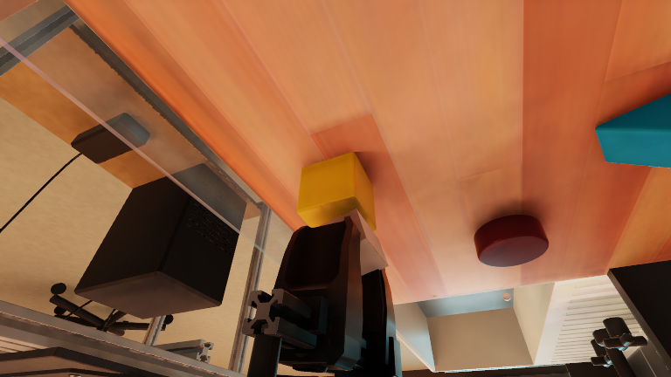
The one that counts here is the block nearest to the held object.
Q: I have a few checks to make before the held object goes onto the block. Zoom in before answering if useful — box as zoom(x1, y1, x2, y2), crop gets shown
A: zoom(270, 130, 420, 280)
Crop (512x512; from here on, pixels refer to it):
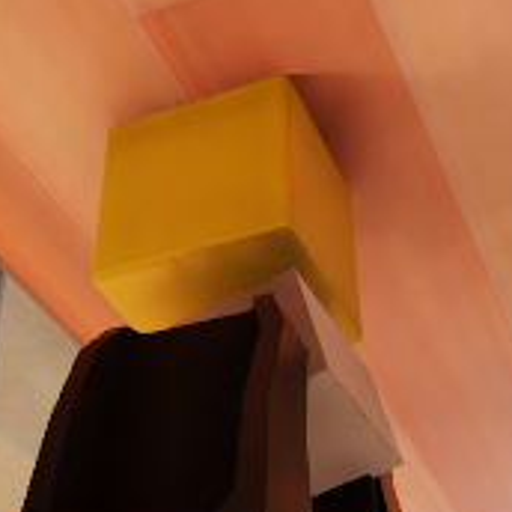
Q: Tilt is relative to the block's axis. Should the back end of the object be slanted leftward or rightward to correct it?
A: It should be slanted leftward.
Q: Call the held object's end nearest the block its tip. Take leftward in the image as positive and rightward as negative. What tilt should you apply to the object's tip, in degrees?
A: -13°
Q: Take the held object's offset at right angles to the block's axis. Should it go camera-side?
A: No.
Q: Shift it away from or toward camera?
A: Away
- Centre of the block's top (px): [230, 314]
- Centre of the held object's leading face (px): [234, 369]
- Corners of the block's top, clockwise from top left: [84, 280], [291, 225], [366, 346], [181, 387]
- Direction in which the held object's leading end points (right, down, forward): [-0.22, -0.72, 0.66]
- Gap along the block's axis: 11 mm
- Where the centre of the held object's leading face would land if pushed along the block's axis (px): [235, 301]
